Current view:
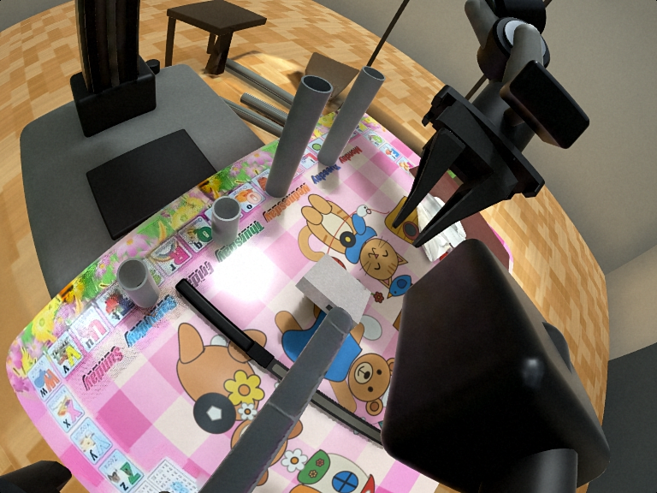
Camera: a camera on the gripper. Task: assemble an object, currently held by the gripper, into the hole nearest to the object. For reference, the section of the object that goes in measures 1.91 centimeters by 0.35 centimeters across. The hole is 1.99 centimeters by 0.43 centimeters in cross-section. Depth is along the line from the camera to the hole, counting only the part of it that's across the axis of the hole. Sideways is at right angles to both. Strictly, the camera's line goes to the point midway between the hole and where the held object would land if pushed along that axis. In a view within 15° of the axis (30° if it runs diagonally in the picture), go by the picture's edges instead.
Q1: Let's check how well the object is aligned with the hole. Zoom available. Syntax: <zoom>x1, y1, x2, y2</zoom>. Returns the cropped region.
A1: <zoom>280, 280, 380, 380</zoom>
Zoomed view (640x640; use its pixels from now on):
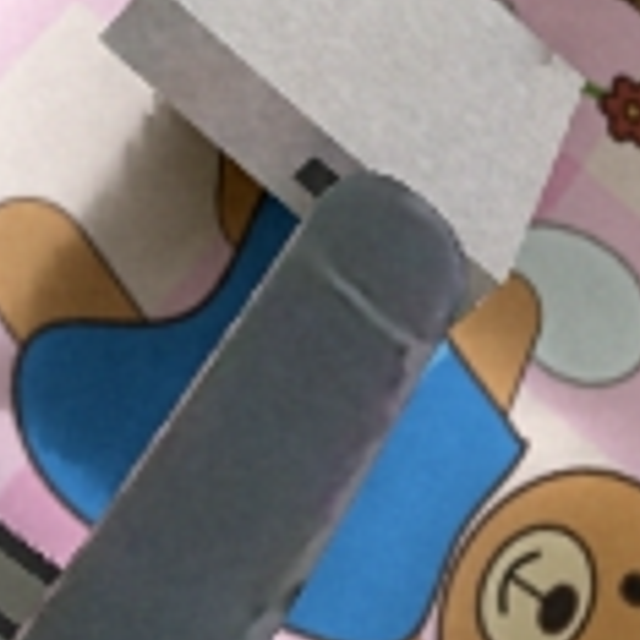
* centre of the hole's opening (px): (369, 223)
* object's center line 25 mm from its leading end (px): (323, 363)
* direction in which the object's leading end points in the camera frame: [0.42, -0.47, 0.78]
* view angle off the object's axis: 48°
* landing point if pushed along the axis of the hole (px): (419, 203)
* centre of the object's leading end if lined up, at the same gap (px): (368, 225)
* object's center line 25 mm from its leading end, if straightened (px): (353, 331)

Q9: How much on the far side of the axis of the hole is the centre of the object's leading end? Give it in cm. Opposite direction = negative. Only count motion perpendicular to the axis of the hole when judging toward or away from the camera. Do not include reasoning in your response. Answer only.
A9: -0.6

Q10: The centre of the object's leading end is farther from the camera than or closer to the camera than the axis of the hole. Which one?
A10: closer

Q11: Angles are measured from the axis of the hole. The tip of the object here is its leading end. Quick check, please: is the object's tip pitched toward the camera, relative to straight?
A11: Yes

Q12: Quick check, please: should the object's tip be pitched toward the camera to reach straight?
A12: No

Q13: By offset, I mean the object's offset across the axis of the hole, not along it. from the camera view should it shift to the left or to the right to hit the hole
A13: to the left

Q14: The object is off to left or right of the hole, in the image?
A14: Right

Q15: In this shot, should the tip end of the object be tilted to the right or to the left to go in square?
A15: It should be tilted to the left.

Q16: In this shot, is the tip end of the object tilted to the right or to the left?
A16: It's tilted to the right.
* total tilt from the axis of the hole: 14°
